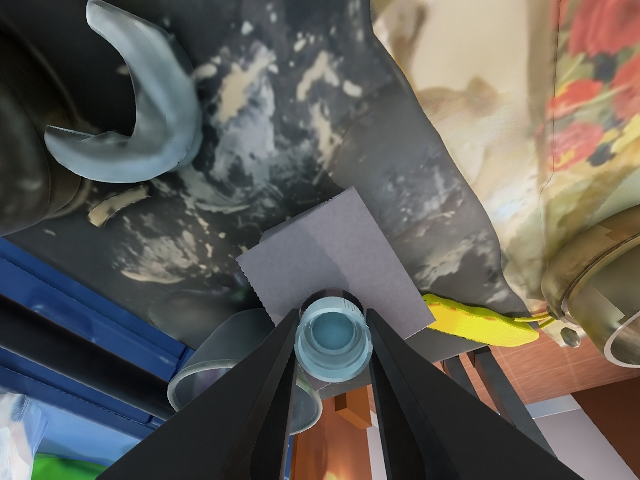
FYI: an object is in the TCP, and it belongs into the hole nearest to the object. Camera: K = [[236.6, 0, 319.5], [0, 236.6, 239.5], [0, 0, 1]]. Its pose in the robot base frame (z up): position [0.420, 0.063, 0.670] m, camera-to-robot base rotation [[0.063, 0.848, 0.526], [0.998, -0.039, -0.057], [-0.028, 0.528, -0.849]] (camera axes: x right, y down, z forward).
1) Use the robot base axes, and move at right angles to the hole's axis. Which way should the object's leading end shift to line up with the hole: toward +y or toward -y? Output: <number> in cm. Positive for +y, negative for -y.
-0.03
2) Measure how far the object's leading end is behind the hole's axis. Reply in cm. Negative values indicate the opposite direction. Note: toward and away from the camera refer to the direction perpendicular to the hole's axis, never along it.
0.02
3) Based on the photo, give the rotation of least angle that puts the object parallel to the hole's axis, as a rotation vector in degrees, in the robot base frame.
[-1, -6, 0]
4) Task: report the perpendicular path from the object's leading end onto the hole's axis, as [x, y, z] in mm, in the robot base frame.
[-0.2, -0.3, -0.1]
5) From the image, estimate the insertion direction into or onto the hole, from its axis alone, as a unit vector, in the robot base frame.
[0.53, -0.02, -0.85]
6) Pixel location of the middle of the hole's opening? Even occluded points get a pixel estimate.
(332, 322)
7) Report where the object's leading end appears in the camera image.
(332, 327)
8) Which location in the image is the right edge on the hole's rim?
(366, 321)
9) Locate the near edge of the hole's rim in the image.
(330, 288)
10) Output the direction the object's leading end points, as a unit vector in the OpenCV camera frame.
[0.05, -0.10, 0.99]
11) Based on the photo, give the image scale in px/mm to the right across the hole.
2.0
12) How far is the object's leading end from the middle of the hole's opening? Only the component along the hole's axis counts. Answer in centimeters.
0.54 cm
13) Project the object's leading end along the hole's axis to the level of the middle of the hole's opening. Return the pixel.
(332, 322)
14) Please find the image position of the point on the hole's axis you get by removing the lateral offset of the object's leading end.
(332, 326)
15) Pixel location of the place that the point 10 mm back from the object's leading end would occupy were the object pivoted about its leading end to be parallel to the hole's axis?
(333, 335)
